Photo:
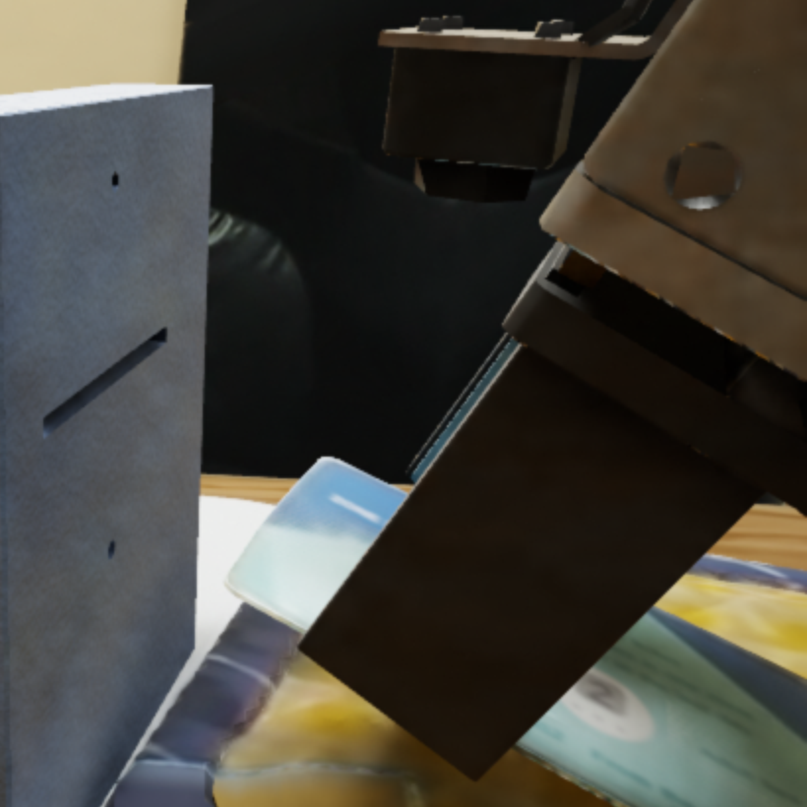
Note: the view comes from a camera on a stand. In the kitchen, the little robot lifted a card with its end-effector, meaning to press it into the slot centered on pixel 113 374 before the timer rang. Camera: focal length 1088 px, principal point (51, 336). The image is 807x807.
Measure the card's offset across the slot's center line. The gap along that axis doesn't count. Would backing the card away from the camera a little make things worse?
Yes
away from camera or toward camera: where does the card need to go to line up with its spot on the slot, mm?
toward camera, 8.3 mm
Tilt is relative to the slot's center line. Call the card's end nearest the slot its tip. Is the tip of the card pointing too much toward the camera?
Yes
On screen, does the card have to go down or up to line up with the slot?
Up
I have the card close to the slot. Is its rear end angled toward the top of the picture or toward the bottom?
Bottom
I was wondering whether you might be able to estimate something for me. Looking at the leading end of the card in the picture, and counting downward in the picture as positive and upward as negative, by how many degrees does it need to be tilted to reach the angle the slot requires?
+18°
